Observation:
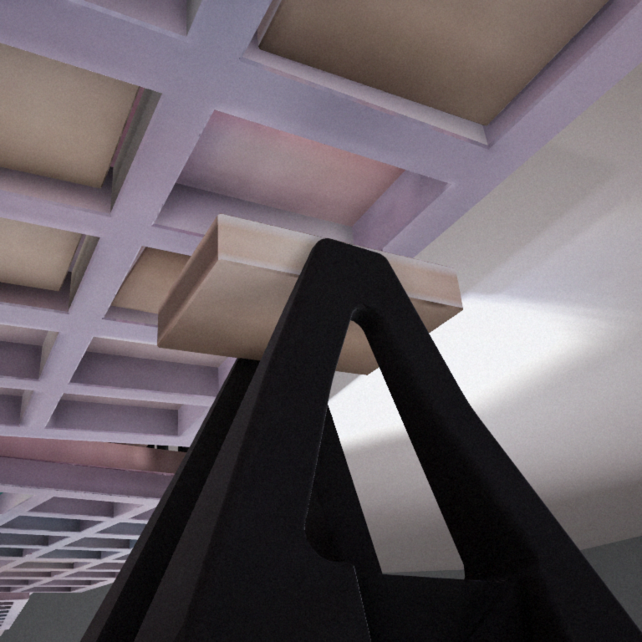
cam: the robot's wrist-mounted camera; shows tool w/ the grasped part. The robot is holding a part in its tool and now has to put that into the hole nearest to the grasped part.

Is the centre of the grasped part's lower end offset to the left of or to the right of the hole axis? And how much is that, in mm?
0.3 mm left
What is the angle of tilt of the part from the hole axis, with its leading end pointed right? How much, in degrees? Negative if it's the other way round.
1
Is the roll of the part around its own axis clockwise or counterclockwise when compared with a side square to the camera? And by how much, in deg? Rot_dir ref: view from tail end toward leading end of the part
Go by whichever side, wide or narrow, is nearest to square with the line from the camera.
29° clockwise
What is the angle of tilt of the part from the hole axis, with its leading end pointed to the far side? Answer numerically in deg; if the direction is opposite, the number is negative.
-1
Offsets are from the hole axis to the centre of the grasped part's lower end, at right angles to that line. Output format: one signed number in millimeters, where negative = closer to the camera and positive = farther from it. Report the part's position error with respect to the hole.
-2.0
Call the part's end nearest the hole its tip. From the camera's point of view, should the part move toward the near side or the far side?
Toward the far side.
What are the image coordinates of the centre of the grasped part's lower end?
(304, 287)
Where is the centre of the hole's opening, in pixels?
(298, 204)
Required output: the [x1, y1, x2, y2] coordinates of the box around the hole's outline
[152, 109, 449, 269]
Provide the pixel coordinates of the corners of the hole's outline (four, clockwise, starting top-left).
(213, 109), (449, 182), (357, 269), (152, 225)
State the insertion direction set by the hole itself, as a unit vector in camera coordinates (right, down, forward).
[-0.09, -0.89, 0.45]
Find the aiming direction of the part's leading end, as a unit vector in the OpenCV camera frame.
[-0.07, -0.90, 0.44]
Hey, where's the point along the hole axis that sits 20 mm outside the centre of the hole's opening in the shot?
(305, 279)
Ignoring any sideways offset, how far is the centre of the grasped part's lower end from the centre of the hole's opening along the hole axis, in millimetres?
23.1 mm
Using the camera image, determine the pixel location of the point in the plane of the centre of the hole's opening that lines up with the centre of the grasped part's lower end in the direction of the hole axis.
(296, 199)
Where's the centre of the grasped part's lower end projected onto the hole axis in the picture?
(306, 291)
